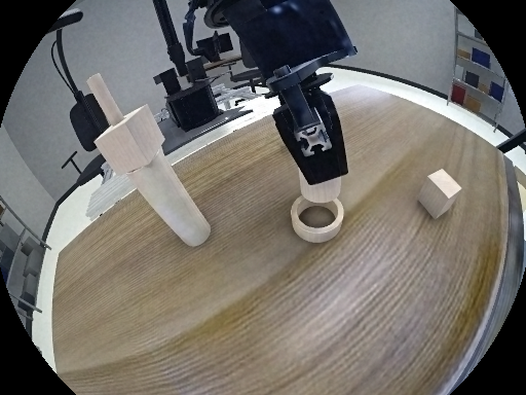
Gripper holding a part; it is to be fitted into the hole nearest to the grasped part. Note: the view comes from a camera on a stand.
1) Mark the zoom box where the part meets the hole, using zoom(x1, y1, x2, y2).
zoom(260, 160, 370, 270)
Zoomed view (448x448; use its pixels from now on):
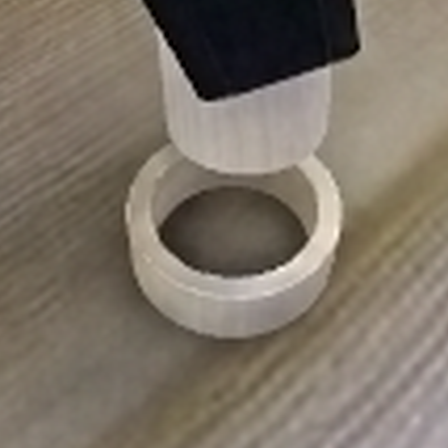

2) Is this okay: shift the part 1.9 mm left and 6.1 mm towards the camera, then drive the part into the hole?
No. Swing the part's top 7° towards the camera, pivoting on its leading end. Then make that move, and push it straight in.
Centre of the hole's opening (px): (234, 203)
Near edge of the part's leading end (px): (245, 175)
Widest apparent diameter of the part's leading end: 160 px
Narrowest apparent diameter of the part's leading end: 103 px
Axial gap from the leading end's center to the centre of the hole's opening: 16.5 mm
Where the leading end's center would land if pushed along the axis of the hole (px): (244, 179)
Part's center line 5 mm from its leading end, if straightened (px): (247, 99)
